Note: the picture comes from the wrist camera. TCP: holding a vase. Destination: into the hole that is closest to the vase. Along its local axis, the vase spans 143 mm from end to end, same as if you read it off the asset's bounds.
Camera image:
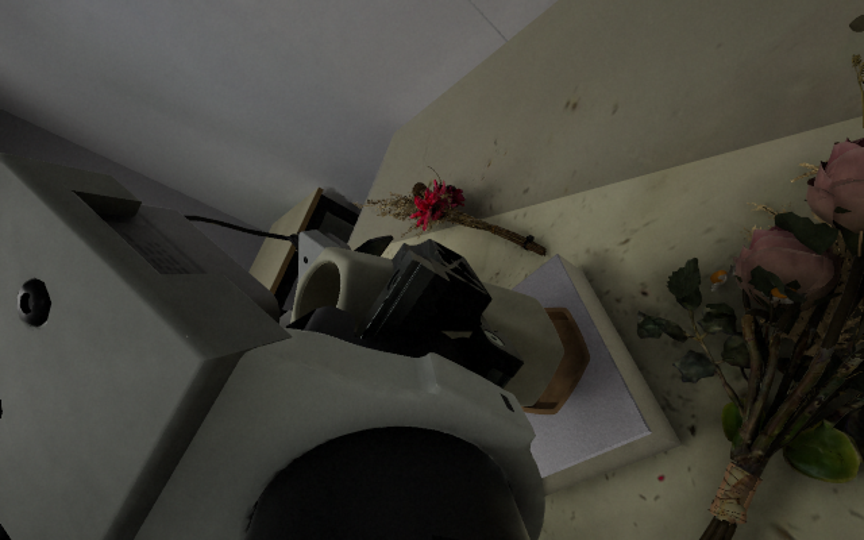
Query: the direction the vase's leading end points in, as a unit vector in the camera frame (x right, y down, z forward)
[0.67, 0.29, 0.68]
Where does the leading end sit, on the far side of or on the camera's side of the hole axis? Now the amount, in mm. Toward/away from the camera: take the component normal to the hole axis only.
8.8 mm to the camera's side
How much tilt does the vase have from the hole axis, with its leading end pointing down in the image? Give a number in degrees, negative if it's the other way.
-5
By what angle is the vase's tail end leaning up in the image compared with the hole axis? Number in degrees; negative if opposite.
-5
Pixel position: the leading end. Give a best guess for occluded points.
(509, 349)
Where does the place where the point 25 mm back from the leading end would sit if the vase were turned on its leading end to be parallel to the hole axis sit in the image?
(483, 337)
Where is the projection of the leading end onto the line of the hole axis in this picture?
(502, 342)
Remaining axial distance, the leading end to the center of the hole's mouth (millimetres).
35.9 mm
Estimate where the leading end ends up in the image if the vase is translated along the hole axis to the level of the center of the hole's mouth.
(543, 364)
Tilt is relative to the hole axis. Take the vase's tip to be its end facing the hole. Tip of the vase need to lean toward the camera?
Yes
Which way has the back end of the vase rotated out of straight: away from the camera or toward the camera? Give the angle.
Toward the camera, 13°
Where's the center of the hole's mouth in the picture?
(535, 357)
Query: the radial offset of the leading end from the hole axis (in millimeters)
9.1
